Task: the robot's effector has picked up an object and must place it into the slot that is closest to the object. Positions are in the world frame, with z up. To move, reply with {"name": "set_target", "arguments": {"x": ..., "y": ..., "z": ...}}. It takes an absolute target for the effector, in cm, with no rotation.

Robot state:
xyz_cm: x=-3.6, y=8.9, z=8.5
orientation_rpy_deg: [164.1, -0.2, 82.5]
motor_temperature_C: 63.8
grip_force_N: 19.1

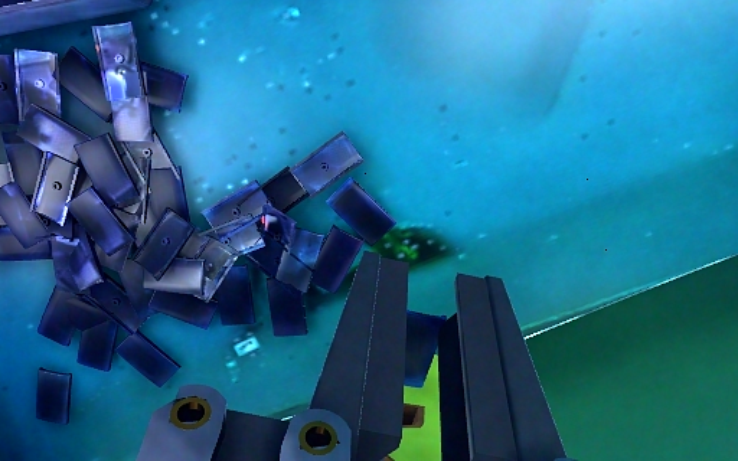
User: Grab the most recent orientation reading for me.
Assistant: [164.1, -0.2, 82.5]
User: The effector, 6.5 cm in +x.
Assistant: {"name": "set_target", "arguments": {"x": 2.9, "y": 8.9, "z": 8.5}}
